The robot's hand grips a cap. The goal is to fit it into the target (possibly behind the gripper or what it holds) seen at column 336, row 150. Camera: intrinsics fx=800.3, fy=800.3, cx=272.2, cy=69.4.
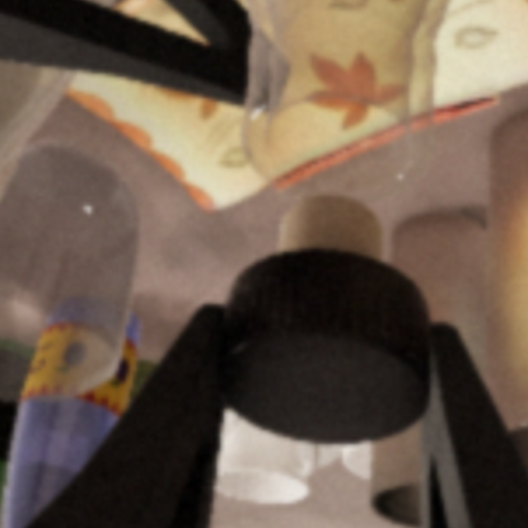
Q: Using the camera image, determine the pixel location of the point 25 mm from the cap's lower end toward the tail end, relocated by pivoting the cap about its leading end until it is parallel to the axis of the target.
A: (322, 387)
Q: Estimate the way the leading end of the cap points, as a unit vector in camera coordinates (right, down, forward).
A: [0.10, -0.63, 0.77]
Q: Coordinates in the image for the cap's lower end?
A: (331, 225)
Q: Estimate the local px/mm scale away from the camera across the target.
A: 4.1
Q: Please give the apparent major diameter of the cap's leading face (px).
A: 101 px
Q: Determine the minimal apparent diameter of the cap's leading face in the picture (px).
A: 65 px
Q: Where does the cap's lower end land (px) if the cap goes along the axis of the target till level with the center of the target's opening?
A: (334, 177)
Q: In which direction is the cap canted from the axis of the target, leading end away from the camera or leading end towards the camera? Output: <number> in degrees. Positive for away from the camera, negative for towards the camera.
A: 6
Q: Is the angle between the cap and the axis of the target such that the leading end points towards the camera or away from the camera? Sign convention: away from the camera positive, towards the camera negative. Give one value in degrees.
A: 6
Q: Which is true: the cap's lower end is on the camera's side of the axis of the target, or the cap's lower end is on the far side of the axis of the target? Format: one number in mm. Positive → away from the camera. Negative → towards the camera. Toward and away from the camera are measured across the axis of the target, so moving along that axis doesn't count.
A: 6.9
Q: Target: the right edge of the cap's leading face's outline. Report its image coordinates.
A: (382, 229)
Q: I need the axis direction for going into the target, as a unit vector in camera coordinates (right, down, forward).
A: [0.10, -0.71, 0.70]
